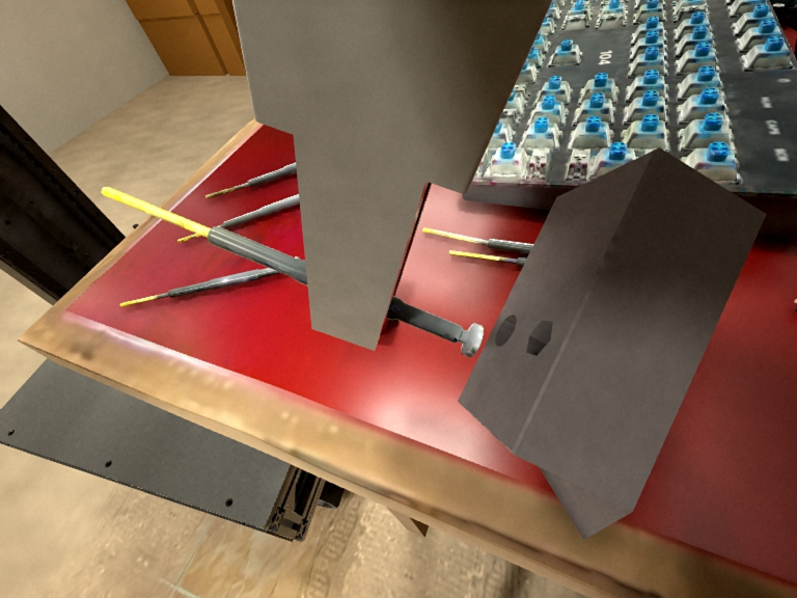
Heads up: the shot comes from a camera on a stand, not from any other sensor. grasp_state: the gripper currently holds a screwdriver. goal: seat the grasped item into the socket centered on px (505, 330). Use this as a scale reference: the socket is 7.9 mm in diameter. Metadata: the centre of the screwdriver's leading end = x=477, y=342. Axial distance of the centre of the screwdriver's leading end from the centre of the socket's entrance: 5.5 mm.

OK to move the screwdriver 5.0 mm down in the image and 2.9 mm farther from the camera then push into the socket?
Not yet. That move goes the wrong way. Swing the screwdriver's back end 5.0° up in the image and 2.7° closer to the camera, pivoting on its leading end. Shift the screwdriver 5.0 mm up in the image and 2.9 mm farther from the camera. Then guide it straight in.
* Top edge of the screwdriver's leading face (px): x=484, y=326
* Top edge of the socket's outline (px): x=514, y=314
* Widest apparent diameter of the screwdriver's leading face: 34 px
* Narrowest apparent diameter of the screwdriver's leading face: 10 px
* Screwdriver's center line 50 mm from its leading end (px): x=250, y=249
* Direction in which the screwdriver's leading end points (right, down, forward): [0.92, 0.38, 0.07]
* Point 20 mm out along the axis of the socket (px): x=425, y=288
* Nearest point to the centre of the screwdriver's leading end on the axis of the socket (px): x=484, y=319
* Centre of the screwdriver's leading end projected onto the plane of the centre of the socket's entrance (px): x=499, y=353
